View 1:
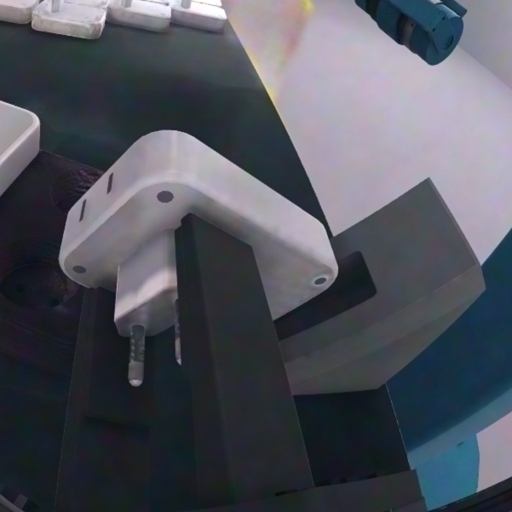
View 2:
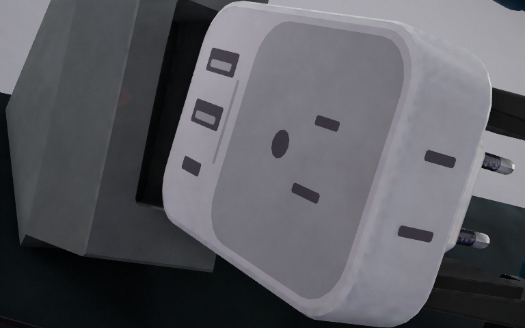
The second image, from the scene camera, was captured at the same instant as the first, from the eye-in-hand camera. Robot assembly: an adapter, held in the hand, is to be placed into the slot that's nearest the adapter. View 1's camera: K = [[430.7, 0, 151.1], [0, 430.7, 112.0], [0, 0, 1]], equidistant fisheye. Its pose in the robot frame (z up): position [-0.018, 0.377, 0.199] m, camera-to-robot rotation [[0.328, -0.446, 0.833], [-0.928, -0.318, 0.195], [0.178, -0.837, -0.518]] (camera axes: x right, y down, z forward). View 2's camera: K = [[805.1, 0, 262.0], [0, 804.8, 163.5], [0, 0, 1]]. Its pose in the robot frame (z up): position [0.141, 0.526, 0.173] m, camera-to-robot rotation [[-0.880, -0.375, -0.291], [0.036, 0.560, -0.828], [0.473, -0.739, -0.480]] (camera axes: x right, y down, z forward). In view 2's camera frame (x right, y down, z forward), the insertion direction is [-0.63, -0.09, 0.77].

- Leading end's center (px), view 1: (283, 291)
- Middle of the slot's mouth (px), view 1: (304, 303)
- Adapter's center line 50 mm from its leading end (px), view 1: (187, 245)
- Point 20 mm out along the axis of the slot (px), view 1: (282, 291)
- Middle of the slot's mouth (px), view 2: (186, 108)
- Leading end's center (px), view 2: (214, 113)
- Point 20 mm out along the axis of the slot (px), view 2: (228, 111)
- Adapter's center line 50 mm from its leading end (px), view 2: (319, 154)
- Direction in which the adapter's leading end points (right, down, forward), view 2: [-0.51, -0.23, 0.83]
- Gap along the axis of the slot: 15.9 mm
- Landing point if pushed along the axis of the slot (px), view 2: (181, 110)
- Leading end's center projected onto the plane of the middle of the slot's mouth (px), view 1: (300, 301)

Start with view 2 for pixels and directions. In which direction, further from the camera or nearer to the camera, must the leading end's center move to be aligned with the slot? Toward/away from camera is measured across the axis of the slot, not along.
Further

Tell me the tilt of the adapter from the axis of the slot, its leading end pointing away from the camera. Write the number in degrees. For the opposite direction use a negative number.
7.5

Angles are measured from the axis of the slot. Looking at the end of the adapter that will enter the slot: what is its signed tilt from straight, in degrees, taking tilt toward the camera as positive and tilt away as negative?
-7.5°
